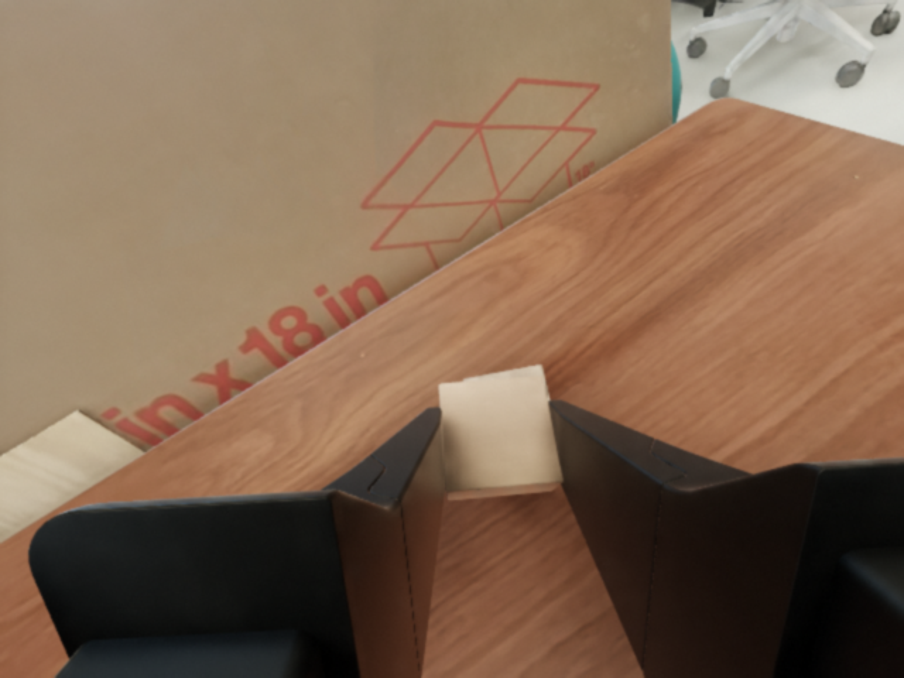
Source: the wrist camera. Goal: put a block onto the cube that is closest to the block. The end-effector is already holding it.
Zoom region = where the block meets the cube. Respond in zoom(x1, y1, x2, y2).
zoom(320, 260, 680, 620)
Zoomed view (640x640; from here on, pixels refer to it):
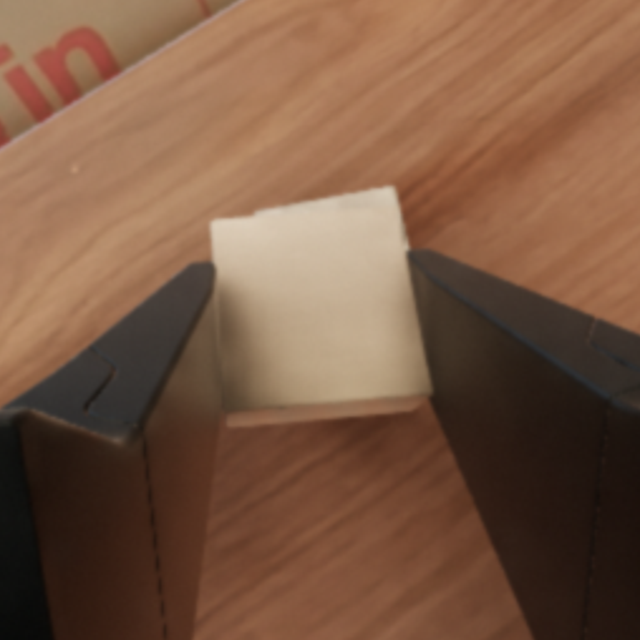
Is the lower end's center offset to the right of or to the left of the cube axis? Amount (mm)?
left, 8.2 mm
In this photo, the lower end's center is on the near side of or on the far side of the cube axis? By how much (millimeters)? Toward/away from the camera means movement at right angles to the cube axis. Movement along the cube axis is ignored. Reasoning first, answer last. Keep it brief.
Lower end at (308, 328), cube at (332, 262)
Gap along the axis ≈ 10.4 mm
Pushed straight on, it lands at (319, 349)
Its miss has a component of 74.7 px to the near side
Scale that way ≈ 5.24 px/mm
Offset = 74.7 / 5.24 = 14.3 mm
Final answer: near side, 14.3 mm
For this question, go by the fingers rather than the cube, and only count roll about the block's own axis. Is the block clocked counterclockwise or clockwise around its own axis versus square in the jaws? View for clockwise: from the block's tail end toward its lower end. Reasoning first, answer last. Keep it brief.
Across its lower end, its midline runs from (220, 335) to (397, 320)
Square in the fingers, that would run from (220, 333) to (397, 323)
So it's rolled about 2° counterclockwise
Final answer: counterclockwise
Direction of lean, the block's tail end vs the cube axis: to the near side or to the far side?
near side
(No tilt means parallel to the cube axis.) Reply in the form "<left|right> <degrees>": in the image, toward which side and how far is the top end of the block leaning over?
right 11
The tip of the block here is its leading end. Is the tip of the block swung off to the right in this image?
No.
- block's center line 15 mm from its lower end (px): (315, 302)
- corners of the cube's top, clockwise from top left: (252, 209), (394, 182), (427, 325), (264, 350)
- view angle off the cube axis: 26 degrees
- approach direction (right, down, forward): [0.26, 0.56, 0.79]
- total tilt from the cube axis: 15 degrees
